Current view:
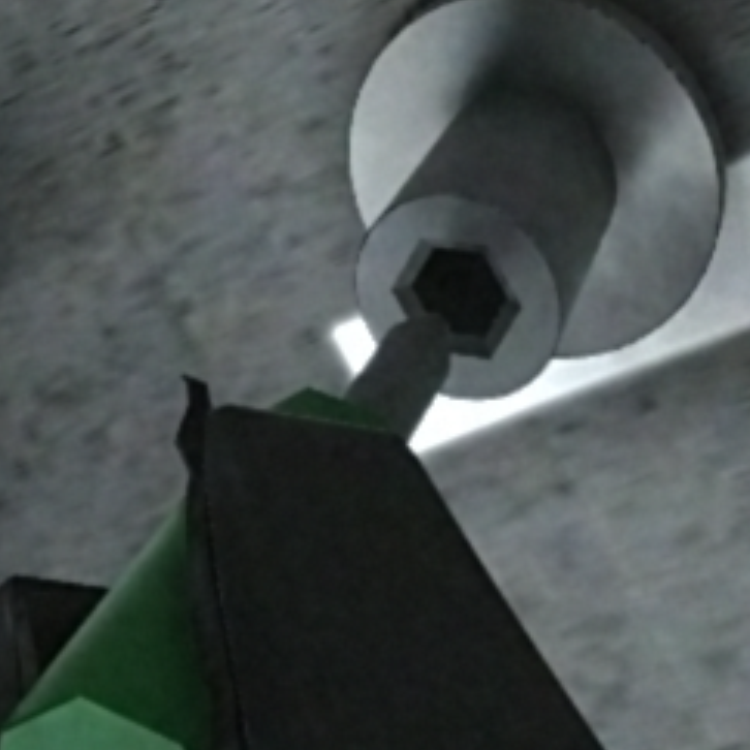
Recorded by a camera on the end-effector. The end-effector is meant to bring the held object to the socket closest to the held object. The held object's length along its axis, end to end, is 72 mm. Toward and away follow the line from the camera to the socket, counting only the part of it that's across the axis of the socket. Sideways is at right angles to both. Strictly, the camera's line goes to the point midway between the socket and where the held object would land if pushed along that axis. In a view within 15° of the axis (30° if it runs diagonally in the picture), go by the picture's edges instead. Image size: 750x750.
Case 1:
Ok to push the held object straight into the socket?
Not yet. Swing the held object's rear end 2° to the far side, pivoting on its leading end. Then guide it straight in.
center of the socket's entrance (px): [455, 298]
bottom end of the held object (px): [434, 327]
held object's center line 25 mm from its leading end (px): [356, 449]
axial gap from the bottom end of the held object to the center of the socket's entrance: 5.9 mm
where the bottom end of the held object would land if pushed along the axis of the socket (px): [450, 300]
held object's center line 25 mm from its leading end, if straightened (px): [356, 460]
